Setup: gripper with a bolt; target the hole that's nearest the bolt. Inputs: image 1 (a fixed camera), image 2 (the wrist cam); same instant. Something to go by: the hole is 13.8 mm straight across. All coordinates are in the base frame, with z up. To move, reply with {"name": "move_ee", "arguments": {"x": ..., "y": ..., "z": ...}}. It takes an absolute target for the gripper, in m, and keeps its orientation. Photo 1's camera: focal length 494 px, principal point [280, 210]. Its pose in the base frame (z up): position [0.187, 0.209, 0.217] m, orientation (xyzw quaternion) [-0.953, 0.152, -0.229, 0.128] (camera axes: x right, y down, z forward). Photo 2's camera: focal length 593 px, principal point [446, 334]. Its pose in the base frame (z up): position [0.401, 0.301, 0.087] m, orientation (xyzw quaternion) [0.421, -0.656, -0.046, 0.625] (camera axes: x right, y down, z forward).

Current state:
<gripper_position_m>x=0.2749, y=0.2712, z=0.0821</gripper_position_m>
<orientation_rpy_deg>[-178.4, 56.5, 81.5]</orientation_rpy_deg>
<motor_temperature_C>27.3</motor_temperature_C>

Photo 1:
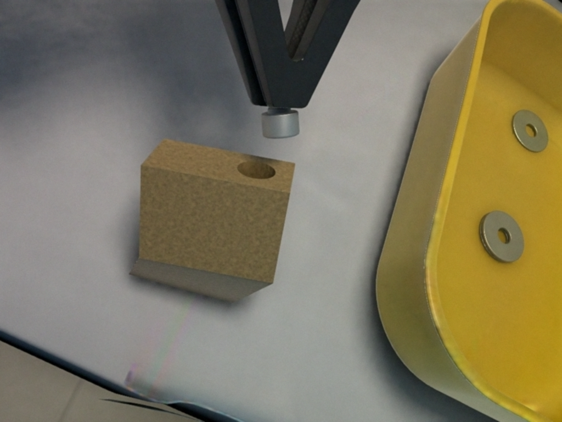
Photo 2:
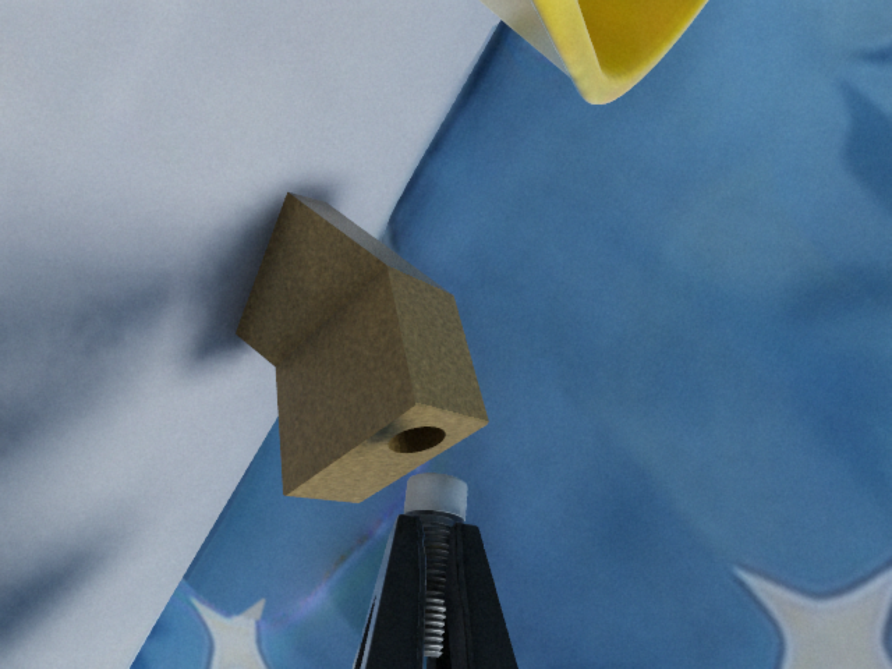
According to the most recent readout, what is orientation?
[-178.4, 56.5, 81.5]
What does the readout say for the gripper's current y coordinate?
0.2712
